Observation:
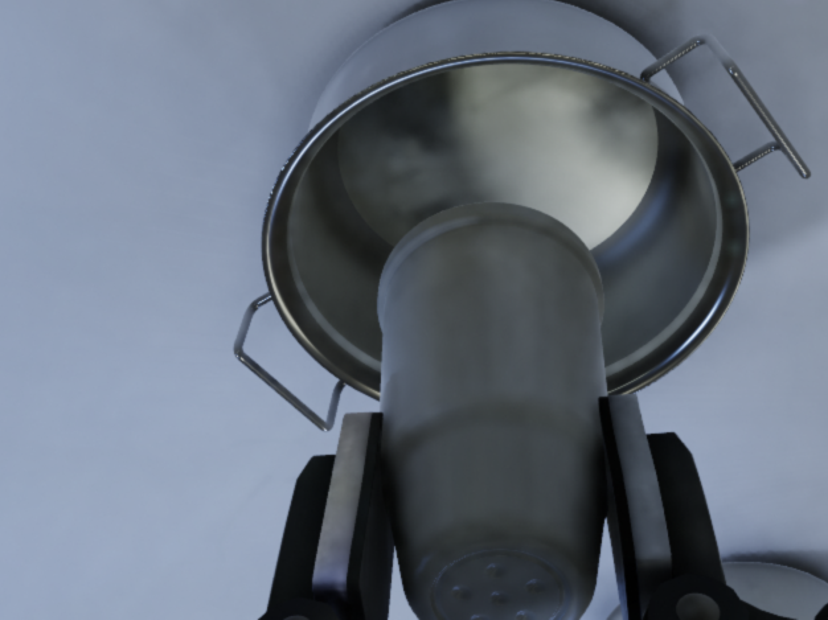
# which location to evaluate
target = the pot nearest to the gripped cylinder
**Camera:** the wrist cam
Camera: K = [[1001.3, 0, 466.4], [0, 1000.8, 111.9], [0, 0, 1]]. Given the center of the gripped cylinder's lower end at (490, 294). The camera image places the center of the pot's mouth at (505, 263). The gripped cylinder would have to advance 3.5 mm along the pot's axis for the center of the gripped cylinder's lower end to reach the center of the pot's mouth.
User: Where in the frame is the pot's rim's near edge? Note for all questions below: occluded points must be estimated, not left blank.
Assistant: (494, 62)
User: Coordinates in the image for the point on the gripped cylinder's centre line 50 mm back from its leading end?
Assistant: (496, 482)
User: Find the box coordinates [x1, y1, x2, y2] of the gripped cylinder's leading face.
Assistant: [379, 199, 601, 380]
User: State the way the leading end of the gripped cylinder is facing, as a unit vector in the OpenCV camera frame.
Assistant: [0.00, -0.44, 0.90]
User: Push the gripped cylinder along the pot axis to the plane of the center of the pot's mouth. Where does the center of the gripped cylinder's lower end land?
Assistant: (489, 282)
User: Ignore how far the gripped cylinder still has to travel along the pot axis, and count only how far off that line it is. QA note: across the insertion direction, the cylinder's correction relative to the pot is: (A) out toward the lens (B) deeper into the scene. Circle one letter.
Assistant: A
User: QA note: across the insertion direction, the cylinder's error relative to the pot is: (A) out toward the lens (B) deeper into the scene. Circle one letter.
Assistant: B
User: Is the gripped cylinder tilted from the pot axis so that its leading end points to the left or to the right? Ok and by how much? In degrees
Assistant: Right, 1°
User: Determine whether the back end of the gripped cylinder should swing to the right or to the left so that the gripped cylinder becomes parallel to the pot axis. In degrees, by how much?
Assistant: Right, 1°
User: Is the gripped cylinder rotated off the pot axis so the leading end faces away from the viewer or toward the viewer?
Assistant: Away
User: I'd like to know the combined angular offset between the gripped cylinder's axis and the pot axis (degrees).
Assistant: 7°
